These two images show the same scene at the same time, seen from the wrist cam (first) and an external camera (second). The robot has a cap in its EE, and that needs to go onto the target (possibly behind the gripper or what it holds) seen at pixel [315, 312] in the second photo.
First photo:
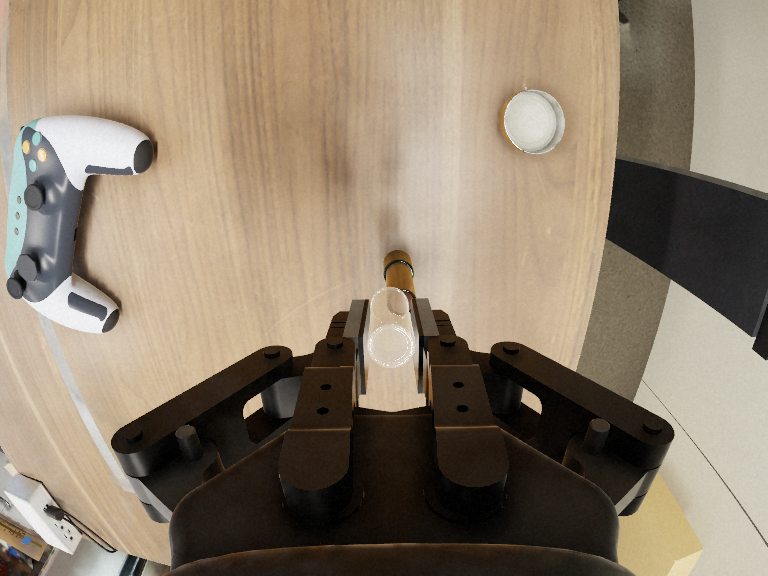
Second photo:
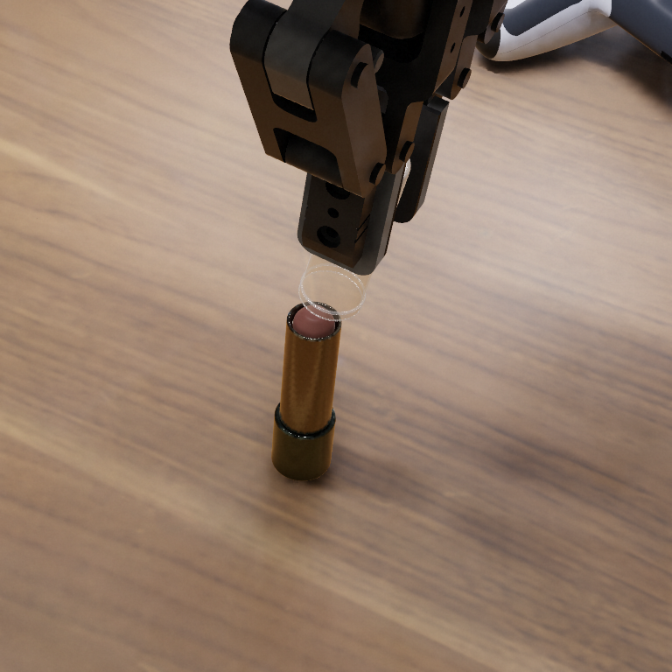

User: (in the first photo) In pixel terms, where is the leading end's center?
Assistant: (389, 304)
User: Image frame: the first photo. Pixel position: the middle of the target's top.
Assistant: (402, 305)
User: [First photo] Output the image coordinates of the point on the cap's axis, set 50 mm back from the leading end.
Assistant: (391, 344)
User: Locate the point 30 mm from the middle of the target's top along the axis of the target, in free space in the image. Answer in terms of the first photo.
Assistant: (405, 336)
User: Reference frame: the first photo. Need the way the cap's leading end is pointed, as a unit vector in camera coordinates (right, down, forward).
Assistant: [0.00, -0.24, 0.97]
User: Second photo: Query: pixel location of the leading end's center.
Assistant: (330, 295)
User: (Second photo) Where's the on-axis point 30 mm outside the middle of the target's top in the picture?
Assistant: (323, 229)
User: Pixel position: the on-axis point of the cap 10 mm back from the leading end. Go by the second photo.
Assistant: (339, 271)
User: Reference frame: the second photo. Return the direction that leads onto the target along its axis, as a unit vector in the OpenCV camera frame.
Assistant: [-0.08, 0.70, 0.71]
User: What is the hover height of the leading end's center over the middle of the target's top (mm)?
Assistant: 2 mm
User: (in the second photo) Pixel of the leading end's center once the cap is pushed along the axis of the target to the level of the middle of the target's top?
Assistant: (330, 300)
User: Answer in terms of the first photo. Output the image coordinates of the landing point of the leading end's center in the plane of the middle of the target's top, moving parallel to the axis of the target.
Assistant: (389, 303)
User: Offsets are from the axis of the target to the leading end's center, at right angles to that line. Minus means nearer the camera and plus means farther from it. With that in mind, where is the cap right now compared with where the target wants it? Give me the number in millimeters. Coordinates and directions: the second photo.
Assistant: +5 mm
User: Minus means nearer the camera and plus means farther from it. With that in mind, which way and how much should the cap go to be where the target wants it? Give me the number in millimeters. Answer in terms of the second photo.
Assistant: -5 mm
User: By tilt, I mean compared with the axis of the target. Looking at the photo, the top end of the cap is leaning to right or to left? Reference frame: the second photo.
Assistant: right
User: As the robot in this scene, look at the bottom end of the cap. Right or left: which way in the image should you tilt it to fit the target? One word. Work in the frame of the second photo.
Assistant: right
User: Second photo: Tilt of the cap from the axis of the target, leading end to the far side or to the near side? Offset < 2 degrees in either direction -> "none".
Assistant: far side
